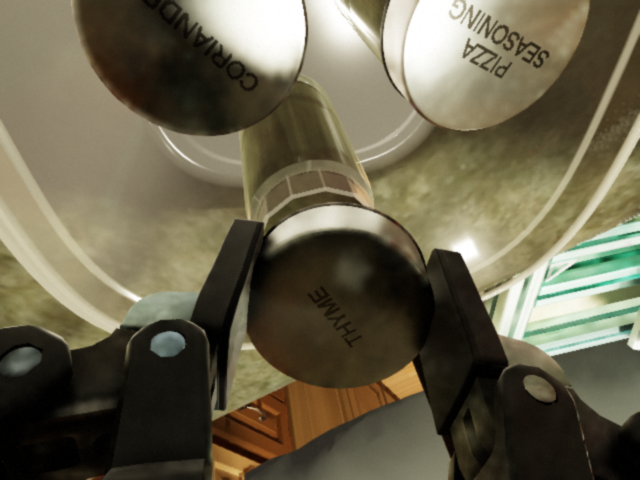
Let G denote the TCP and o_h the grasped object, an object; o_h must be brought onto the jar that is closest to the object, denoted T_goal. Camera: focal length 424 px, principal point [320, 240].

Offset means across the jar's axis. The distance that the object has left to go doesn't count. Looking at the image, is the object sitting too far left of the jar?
No
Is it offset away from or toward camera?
Toward
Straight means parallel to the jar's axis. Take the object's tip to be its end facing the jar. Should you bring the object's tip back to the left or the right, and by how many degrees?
The left, 9°
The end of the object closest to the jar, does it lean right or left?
It leans right.
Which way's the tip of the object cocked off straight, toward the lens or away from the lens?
Away
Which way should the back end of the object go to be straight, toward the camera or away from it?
Away from the camera, by 19°.
